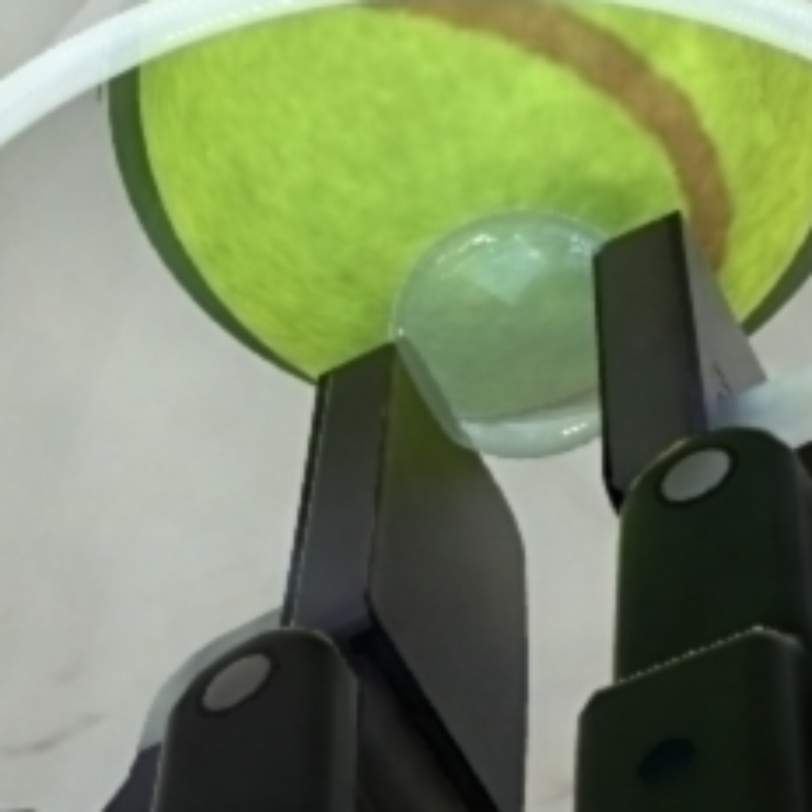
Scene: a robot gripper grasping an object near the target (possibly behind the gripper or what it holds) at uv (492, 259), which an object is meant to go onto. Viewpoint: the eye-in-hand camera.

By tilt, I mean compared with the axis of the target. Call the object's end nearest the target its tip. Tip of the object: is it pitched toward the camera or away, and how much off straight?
Away, 7°
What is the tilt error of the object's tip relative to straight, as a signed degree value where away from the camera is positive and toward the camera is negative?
+7°
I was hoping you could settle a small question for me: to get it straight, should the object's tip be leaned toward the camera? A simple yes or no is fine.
Yes
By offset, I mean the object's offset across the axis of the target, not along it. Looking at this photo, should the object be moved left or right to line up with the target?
It should be moved left.
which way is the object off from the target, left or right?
right
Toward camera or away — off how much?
2 mm away from the camera.
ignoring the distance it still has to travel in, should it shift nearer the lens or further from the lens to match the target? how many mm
nearer the lens, 2 mm
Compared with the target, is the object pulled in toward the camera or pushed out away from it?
Pushed out
